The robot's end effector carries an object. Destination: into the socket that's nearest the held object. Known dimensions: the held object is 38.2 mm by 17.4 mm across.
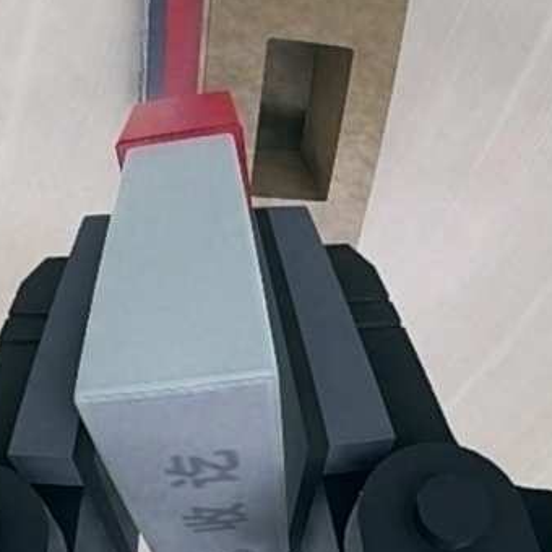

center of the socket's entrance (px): [300, 124]
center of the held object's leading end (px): [196, 195]
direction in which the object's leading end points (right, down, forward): [-0.03, -0.55, 0.84]
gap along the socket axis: 34.8 mm
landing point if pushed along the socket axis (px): [195, 135]
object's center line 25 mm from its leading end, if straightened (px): [198, 269]

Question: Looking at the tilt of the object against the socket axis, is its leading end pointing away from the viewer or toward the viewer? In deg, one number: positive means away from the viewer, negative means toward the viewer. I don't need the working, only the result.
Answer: 1

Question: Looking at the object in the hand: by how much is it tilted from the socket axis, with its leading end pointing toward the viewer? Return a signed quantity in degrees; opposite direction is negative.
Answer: -1

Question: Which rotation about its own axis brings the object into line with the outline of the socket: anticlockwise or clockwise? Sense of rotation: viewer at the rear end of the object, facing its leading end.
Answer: clockwise

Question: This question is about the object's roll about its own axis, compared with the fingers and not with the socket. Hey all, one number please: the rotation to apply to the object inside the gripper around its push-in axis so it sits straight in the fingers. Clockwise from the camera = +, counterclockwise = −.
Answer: 6°

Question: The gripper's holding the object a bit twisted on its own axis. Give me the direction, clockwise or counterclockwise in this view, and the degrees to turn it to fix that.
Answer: Clockwise, 6°

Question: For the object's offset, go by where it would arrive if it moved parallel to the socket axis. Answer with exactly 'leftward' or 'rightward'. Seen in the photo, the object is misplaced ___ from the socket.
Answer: leftward
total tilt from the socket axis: 1°
